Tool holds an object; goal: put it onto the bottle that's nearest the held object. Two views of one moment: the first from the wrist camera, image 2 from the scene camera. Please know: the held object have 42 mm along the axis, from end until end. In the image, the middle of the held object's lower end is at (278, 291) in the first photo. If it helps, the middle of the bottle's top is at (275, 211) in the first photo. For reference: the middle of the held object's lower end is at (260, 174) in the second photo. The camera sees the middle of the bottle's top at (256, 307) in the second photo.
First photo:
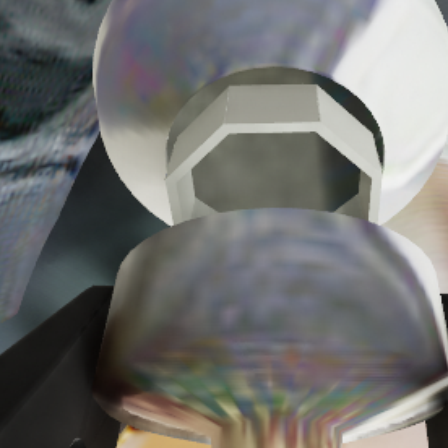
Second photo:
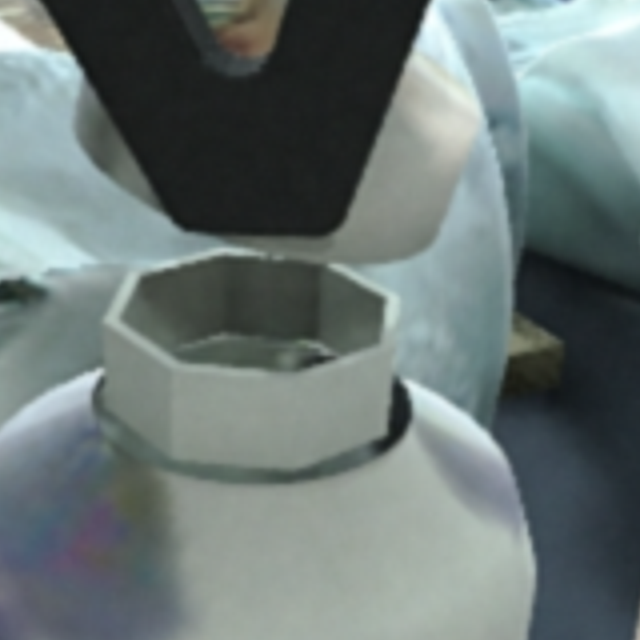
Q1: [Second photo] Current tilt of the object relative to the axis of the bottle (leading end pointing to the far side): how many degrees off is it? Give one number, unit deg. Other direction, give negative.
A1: 2
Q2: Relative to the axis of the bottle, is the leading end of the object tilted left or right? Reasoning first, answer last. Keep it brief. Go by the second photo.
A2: Leading end at (260, 174)
10 mm back along its center line: (288, 80)
If it were straight, that would be at (262, 74)
The difference has a component of 26.0 px right
At about 10.56 px/mm, that's 26.0 / 10.56 = 2.5 mm
Its back end leans asin(2.5 / 10) = 14° that way, so its leading end points left
So: left
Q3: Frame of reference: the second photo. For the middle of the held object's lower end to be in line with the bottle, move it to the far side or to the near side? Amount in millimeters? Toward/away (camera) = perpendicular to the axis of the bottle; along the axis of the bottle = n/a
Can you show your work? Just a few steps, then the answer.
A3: The second photo: leading end at (260, 174), bottle at (256, 307)
The first photo: leading end at (278, 291), bottle at (275, 211)
Let g be the gap along the axis, d the offset away from the second photo's camera, and s the offset to the right in the second photo
s ≈ 0.1 mm
In the second photo it looks 13.1 mm out along the axis: 0.9 g + 0.44 d = 13.1
In the first photo it looks 0.5 mm across the axis (right is positive): 0.98 d + 0.18 s = 0.5
Solving: g = 14.3 mm, d = 0.5 mm
So: near side, 0.5 mm
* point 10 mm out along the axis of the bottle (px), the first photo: (274, 263)
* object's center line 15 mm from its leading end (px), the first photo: (277, 426)
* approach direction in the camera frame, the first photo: [-0.03, -0.58, 0.82]
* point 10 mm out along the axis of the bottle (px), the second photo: (258, 217)
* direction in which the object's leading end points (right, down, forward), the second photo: [-0.32, 0.80, 0.51]
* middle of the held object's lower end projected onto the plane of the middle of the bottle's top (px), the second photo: (257, 305)
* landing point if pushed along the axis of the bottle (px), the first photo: (279, 211)
